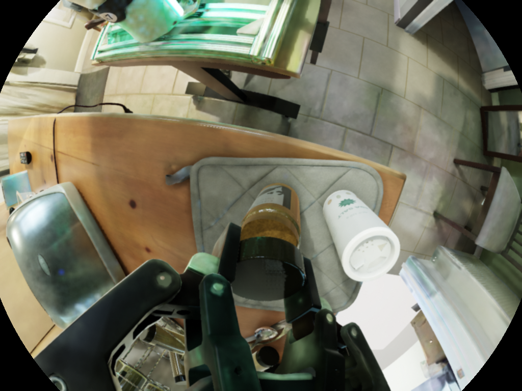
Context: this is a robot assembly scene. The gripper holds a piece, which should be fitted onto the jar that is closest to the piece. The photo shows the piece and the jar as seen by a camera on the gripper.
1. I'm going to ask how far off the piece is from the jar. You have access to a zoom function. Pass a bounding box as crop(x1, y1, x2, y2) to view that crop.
crop(190, 180, 320, 310)
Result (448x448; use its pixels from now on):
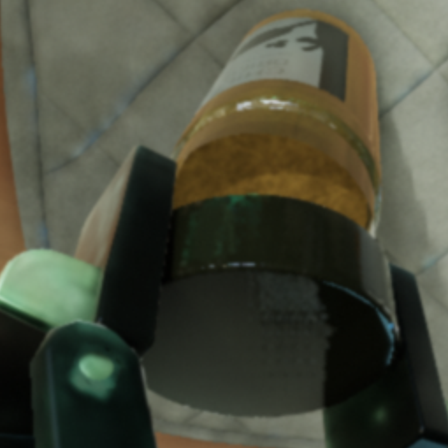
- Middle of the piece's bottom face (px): [255, 287]
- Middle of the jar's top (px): [268, 211]
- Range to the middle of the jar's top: 12.7 cm
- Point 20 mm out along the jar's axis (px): [252, 271]
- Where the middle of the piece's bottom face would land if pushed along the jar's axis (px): [271, 223]

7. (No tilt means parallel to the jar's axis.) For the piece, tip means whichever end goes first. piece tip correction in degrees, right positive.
10

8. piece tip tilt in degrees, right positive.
-10

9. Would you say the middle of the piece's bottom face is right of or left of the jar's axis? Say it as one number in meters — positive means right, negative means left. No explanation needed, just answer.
0.0012

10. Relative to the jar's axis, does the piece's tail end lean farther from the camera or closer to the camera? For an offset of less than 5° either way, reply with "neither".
Farther

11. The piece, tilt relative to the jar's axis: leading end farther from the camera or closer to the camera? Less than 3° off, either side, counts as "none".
Closer

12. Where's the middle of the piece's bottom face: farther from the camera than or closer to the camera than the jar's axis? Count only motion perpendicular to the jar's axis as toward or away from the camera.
Farther

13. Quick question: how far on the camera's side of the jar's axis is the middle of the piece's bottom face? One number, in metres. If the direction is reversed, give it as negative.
-0.0026
